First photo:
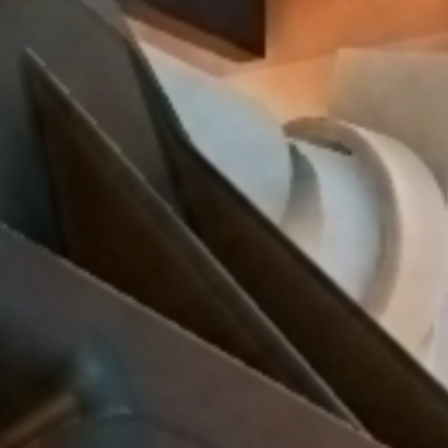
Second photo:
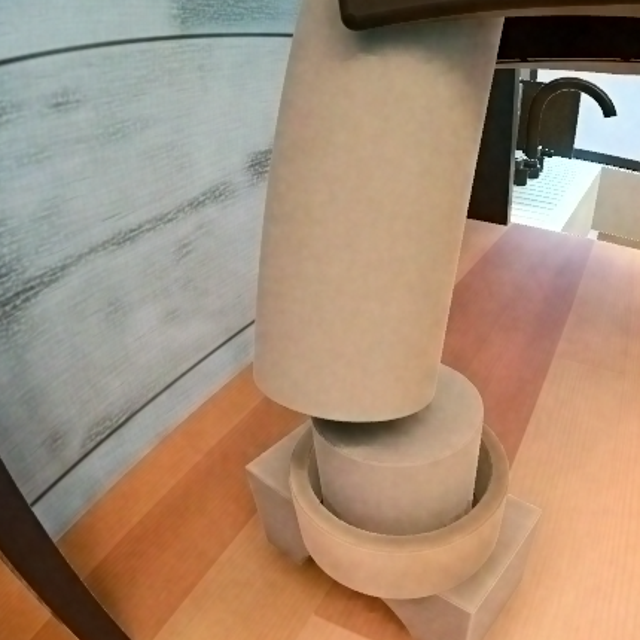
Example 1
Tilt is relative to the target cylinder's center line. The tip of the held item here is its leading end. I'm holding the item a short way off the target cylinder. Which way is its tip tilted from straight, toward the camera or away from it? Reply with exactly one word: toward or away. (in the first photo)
away
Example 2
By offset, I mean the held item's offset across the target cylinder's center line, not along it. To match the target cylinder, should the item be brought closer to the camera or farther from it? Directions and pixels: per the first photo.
Closer
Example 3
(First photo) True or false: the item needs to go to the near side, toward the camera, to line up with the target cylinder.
True
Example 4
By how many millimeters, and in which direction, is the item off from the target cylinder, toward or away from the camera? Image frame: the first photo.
5.9 mm away from the camera
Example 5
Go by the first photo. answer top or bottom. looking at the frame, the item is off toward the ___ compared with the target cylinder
top
